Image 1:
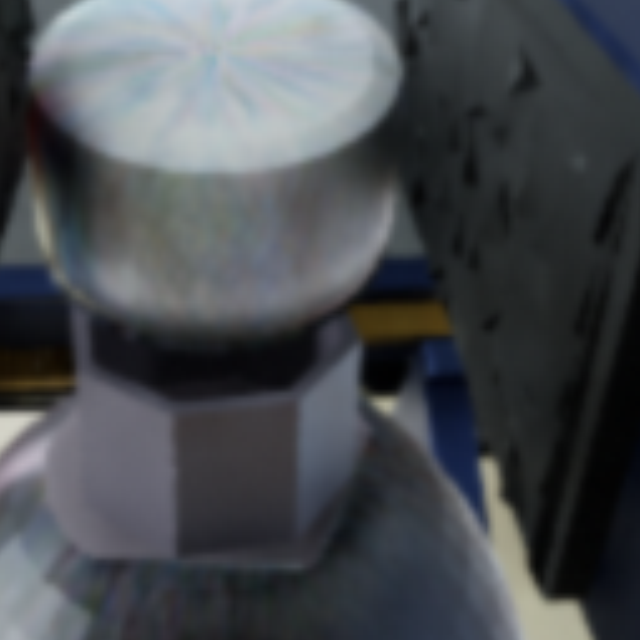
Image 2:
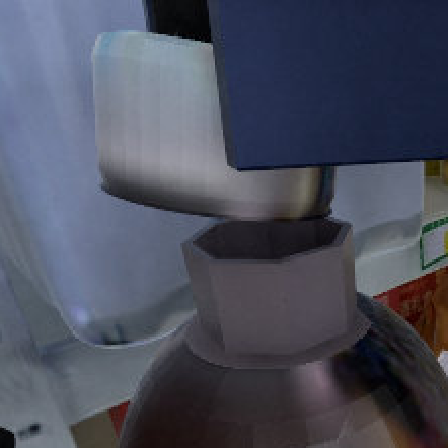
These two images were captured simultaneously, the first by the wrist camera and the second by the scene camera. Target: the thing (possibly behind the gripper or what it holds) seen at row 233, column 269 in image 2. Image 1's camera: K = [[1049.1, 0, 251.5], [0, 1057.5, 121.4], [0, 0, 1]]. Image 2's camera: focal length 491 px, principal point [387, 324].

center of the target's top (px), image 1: [212, 319]
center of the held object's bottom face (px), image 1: [214, 220]
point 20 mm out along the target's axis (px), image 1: [213, 112]
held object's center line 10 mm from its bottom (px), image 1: [214, 132]
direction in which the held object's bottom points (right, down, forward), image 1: [-0.02, 0.81, 0.58]
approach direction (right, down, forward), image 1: [-0.02, 0.92, 0.39]
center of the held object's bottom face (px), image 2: [224, 195]
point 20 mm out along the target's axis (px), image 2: [249, 94]
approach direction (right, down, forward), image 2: [0.03, 0.88, 0.47]
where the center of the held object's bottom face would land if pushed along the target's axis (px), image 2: [232, 239]
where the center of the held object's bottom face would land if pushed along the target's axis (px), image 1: [214, 284]

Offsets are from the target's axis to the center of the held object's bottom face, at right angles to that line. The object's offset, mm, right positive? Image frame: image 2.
-6 mm

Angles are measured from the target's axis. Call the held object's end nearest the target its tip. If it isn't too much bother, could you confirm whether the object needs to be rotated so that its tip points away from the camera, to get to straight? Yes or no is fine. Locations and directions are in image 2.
Yes

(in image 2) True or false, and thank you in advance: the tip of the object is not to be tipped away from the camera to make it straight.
False

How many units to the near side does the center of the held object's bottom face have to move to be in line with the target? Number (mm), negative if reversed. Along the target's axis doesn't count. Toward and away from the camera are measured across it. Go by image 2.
-1

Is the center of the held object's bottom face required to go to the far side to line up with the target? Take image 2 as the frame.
yes

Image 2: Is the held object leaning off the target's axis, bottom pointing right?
no

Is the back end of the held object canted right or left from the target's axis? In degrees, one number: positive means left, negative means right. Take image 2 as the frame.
-12

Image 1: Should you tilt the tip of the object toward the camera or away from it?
toward

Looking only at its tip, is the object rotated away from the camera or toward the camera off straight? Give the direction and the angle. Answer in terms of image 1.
Away from the camera, 12°
